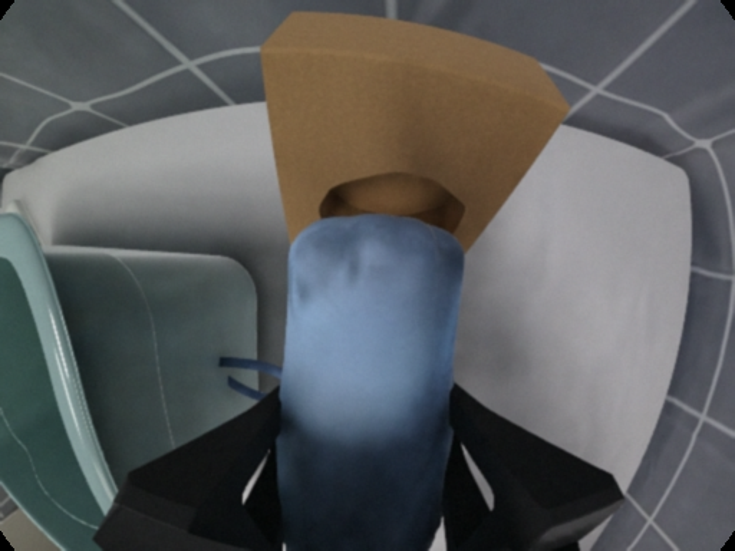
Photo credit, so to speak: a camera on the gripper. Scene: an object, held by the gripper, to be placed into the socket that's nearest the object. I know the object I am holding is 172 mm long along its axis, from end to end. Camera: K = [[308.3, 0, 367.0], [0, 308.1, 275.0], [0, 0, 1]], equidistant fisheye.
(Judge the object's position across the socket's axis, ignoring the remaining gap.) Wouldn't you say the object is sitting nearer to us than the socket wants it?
Yes
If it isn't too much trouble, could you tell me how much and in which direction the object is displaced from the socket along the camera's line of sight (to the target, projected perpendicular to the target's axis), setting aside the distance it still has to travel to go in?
15 mm toward the camera
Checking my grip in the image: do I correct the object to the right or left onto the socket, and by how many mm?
Right, 5 mm
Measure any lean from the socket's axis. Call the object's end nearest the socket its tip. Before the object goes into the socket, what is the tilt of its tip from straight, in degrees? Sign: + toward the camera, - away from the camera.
+19°
